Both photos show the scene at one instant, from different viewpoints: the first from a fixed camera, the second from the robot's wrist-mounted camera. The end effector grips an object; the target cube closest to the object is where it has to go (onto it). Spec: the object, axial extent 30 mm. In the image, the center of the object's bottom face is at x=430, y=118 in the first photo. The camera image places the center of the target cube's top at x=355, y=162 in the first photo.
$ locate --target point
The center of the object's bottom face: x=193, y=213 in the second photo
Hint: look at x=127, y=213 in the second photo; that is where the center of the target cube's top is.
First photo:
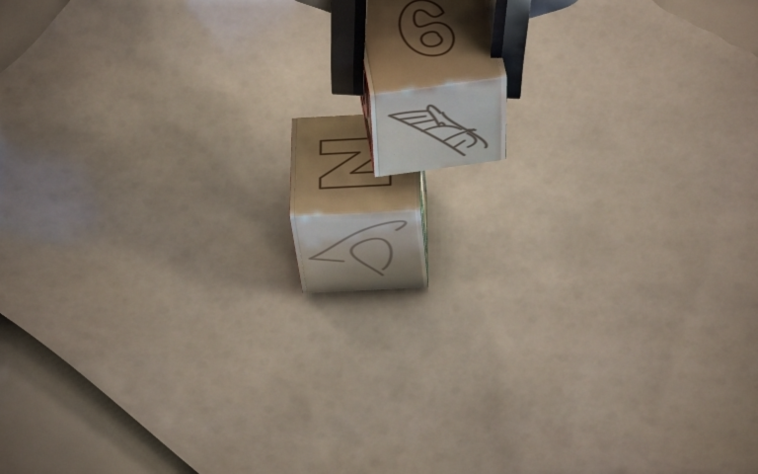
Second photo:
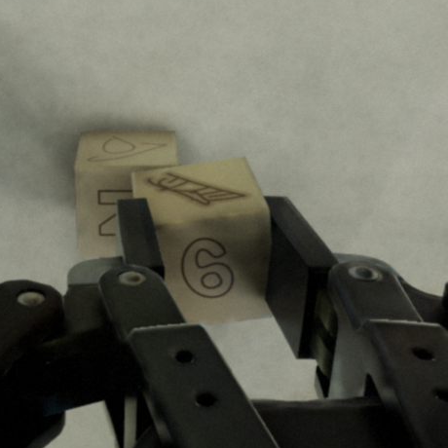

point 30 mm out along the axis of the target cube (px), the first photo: x=343, y=75
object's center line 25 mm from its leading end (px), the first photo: x=428, y=47
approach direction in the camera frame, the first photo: [0.07, 0.61, 0.79]
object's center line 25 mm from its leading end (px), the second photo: x=205, y=263
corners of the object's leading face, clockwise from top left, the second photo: x=130, y=172, x=244, y=155, x=252, y=252, x=145, y=266
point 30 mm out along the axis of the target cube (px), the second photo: x=126, y=267
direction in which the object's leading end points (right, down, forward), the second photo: [0.04, -0.42, 0.91]
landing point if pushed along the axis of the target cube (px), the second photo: x=190, y=199
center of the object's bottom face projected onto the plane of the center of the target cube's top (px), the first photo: x=432, y=143
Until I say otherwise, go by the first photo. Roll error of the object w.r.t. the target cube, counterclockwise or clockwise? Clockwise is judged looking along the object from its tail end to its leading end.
counterclockwise
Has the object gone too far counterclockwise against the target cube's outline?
Yes
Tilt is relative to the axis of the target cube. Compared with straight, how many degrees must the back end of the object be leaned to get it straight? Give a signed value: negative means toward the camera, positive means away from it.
+2°
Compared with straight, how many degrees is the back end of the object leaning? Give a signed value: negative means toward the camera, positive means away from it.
-2°
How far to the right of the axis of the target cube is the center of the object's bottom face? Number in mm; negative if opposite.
18
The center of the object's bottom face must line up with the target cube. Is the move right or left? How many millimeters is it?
left, 18 mm
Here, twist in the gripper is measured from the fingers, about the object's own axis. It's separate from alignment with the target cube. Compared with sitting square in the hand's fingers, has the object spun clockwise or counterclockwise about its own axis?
counterclockwise
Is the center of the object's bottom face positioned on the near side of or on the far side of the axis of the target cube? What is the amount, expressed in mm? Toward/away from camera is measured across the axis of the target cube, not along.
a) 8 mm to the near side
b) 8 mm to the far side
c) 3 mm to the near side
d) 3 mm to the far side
d
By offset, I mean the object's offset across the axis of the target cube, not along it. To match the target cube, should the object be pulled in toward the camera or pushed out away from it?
Pulled in
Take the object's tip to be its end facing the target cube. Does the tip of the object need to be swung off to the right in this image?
Yes.
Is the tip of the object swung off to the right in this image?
No.
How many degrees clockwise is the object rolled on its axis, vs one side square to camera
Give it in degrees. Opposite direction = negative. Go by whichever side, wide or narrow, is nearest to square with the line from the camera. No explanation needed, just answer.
-8
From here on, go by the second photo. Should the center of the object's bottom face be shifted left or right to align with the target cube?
left
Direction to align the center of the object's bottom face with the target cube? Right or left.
left
